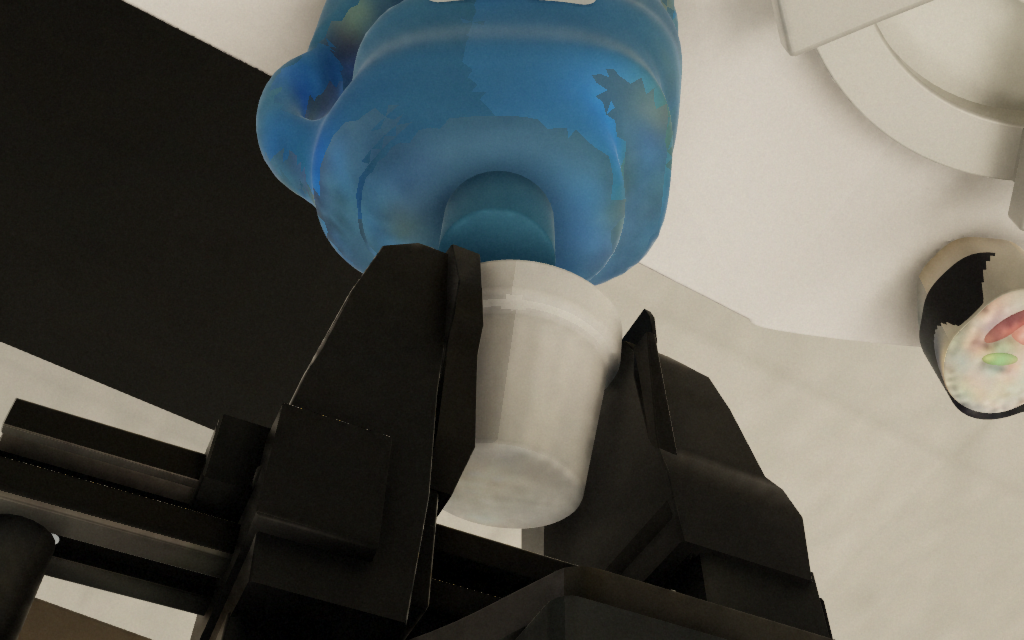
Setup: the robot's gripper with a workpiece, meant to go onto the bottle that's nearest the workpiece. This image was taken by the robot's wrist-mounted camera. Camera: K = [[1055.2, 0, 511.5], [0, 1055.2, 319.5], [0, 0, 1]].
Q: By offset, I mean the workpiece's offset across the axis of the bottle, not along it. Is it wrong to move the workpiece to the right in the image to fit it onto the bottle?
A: Yes

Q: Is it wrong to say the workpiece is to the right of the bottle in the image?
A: No

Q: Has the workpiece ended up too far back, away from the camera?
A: Yes

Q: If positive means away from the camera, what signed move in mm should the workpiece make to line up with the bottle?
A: -4.4 mm

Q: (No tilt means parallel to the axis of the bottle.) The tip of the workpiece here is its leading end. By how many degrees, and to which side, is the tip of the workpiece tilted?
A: 6° to the right

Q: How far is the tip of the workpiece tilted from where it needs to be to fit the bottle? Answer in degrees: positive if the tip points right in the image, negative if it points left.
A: +6°

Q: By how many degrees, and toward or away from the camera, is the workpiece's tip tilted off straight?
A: 20 degrees, toward the camera.

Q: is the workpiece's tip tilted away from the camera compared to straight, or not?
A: no

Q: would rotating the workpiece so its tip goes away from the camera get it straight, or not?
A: yes
